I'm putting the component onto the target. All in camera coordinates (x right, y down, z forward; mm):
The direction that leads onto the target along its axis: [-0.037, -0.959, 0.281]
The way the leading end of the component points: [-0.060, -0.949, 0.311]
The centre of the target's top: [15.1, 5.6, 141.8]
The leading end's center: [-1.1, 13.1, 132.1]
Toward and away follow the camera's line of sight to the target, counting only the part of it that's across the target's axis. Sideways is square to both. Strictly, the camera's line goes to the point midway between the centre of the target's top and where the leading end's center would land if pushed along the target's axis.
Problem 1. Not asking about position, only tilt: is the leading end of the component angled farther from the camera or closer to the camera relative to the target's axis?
farther
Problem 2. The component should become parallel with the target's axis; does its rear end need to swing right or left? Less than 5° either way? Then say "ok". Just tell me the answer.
ok
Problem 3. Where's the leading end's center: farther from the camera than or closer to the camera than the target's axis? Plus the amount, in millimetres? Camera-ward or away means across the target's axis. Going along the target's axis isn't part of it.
closer, 8.2 mm
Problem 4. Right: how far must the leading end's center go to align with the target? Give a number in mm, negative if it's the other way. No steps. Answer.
16.1
